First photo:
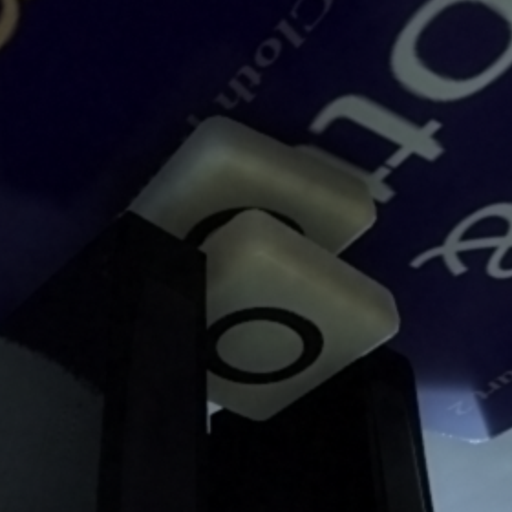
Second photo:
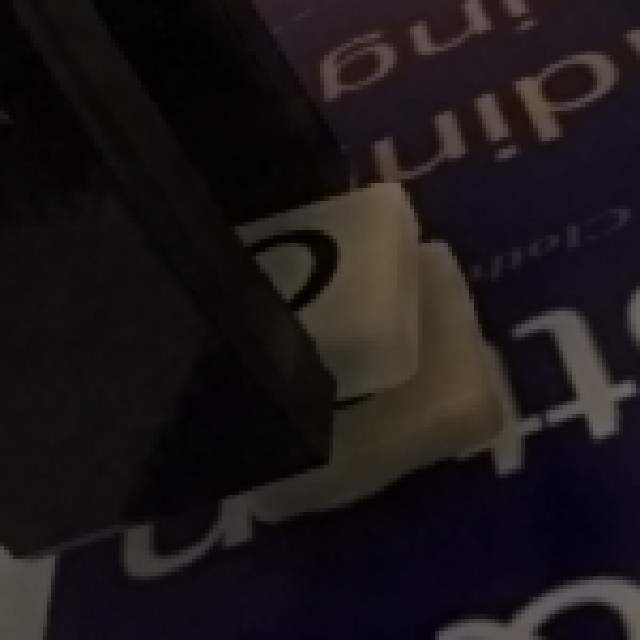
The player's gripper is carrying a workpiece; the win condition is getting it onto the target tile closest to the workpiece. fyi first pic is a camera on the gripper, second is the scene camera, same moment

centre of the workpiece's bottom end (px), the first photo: (254, 309)
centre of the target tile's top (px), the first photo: (242, 248)
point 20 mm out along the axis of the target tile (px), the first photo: (276, 443)
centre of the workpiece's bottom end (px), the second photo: (291, 328)
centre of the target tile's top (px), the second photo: (343, 351)
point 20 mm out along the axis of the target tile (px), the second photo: (216, 139)
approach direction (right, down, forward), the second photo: [0.42, 0.74, 0.52]
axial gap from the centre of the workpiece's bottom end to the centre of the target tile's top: 5.2 mm
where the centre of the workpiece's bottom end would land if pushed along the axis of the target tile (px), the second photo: (322, 377)
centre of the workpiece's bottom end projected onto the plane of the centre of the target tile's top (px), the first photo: (246, 264)
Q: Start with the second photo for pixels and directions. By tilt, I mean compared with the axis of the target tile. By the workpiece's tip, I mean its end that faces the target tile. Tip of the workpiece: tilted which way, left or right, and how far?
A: 5° to the left
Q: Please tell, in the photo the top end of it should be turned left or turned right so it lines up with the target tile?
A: left
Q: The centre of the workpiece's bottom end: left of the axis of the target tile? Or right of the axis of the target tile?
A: left
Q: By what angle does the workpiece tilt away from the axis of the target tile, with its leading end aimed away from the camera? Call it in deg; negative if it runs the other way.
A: -3
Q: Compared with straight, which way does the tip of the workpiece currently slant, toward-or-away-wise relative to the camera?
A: Toward the camera
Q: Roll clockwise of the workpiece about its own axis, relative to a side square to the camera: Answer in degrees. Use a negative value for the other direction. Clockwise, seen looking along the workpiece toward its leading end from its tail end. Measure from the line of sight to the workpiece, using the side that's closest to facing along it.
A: 21
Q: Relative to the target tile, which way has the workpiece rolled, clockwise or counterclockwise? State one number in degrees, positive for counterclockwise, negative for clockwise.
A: -7
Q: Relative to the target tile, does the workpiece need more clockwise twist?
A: No.
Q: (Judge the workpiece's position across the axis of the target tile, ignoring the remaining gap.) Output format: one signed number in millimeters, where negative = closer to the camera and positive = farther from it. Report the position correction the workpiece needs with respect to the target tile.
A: 1.3
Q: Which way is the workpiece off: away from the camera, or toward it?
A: toward
